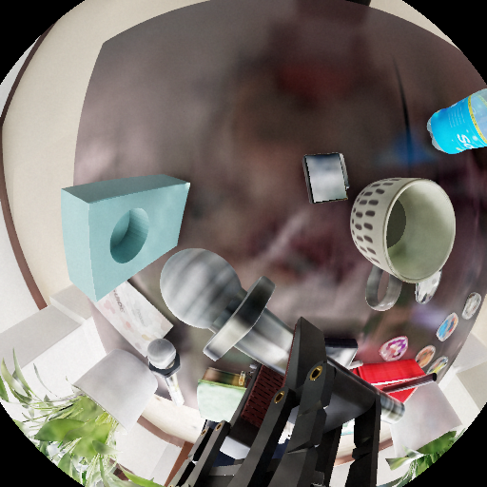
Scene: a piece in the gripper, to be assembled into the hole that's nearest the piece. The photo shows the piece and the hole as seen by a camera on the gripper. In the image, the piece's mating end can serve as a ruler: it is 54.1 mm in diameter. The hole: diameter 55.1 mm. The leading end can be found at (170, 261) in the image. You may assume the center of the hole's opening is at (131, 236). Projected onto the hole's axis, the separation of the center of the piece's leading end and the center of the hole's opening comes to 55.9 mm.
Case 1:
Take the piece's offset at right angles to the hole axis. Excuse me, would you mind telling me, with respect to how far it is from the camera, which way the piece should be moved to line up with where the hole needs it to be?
Farther from the camera
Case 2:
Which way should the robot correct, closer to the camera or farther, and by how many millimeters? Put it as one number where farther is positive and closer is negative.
+18.0 mm
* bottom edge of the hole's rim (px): (118, 263)
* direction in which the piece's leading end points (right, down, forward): [-0.79, -0.61, 0.11]
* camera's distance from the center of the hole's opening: 19.7 cm
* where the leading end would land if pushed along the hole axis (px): (118, 234)
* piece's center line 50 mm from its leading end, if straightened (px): (230, 289)
